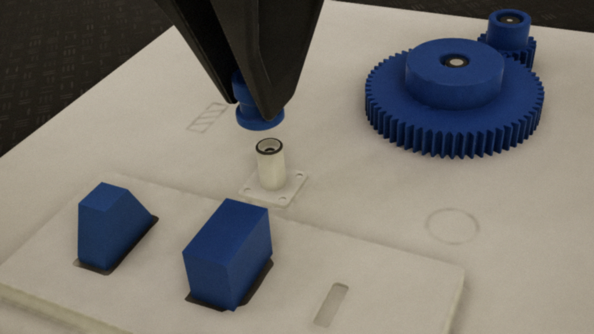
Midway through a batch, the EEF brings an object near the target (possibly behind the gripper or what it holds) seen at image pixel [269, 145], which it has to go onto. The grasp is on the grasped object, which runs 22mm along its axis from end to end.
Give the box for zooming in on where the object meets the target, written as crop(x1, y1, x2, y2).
crop(210, 80, 310, 180)
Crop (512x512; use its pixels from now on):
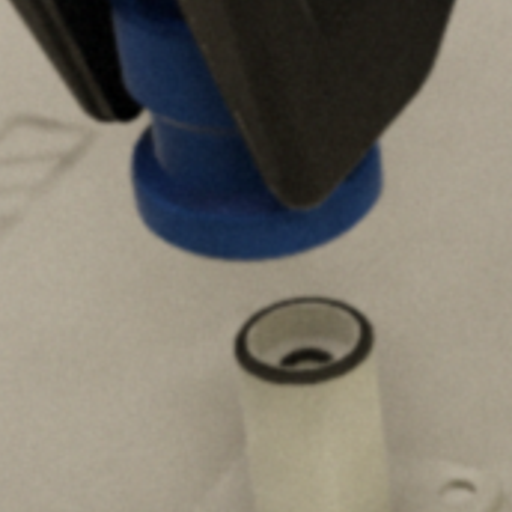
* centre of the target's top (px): (303, 335)

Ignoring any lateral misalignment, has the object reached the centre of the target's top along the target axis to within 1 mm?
no
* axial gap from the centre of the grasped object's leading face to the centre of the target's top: 8.6 mm
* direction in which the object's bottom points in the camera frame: [0.06, 0.78, 0.62]
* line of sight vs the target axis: 54°
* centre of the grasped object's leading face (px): (259, 194)
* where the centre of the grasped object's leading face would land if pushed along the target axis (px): (274, 313)

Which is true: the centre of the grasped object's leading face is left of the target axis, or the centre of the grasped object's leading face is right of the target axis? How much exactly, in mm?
1.5 mm left

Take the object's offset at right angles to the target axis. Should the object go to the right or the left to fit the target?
It should go to the right.

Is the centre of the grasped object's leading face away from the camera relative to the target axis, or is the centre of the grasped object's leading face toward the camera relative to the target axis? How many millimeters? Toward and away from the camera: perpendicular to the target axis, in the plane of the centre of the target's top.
2.6 mm away

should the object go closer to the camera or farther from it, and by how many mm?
closer to the camera, 2.6 mm

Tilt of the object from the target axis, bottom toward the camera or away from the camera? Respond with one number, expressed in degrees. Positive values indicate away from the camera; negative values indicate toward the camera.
0
